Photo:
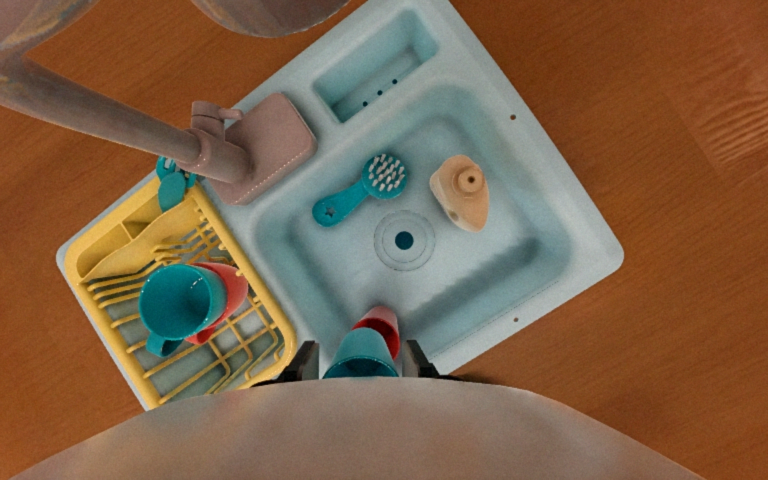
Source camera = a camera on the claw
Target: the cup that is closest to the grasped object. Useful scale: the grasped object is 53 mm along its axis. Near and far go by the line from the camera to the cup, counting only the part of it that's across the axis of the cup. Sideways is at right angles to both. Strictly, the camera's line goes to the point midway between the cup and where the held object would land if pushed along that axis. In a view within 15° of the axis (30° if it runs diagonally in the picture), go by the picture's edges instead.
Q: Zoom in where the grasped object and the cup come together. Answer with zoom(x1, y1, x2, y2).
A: zoom(300, 280, 450, 430)
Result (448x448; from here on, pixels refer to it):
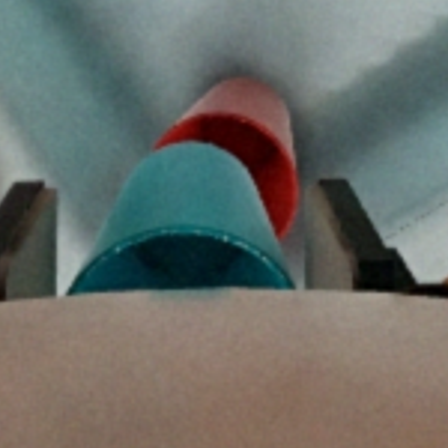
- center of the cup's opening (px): (220, 189)
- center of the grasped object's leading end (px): (189, 210)
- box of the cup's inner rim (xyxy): [148, 117, 292, 260]
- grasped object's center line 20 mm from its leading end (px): (187, 253)
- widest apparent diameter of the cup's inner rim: 148 px
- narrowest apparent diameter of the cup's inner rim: 140 px
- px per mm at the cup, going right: 3.8
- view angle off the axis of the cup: 23.9°
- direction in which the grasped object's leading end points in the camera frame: [-0.05, -0.04, 1.00]
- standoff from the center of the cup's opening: 37.9 mm
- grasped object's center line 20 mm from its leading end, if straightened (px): (171, 253)
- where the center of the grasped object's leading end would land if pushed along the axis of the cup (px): (214, 149)
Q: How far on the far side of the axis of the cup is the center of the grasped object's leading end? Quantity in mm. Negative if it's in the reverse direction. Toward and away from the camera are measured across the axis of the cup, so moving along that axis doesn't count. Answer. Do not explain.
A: -9.7
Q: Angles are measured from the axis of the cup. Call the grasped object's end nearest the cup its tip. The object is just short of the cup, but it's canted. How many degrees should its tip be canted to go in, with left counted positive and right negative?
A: -8.2°
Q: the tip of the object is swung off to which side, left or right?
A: left
